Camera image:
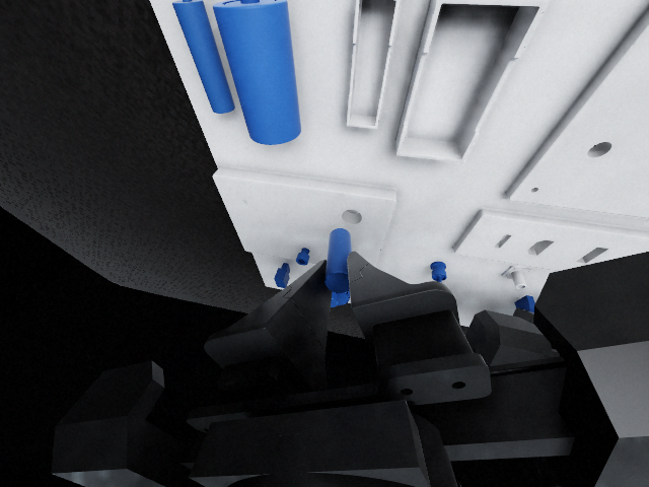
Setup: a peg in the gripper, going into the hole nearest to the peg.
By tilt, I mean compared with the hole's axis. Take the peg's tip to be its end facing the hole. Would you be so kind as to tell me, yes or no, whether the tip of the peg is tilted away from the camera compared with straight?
Yes
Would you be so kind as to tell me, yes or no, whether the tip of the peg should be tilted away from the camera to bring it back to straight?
No
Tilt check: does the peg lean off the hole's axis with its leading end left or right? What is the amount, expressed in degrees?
Left, 6 deg
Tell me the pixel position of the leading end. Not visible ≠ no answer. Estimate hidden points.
[340, 237]
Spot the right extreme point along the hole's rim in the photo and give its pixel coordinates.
[361, 219]
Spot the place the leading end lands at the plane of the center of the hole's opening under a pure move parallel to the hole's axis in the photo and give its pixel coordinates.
[346, 208]
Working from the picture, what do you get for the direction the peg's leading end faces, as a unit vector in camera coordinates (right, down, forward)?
[0.06, -0.53, 0.85]
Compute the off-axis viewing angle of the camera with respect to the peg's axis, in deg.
31 deg
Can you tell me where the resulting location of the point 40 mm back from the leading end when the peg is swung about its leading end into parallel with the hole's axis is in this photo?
[329, 285]
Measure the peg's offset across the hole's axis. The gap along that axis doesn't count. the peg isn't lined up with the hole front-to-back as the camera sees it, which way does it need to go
back, away from the camera
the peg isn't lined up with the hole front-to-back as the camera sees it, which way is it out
forward, toward the camera
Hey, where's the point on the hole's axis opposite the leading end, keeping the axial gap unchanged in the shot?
[346, 246]
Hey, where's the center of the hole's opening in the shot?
[351, 217]
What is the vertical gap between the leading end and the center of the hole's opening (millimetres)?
31.2 mm
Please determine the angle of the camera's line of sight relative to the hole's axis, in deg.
45 deg
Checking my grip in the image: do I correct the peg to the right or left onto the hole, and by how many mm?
Right, 5.6 mm
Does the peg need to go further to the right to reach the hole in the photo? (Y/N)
Y
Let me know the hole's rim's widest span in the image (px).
20 px
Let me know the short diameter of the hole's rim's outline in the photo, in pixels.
14 px
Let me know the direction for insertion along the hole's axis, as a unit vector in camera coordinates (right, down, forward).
[0.21, -0.76, 0.61]
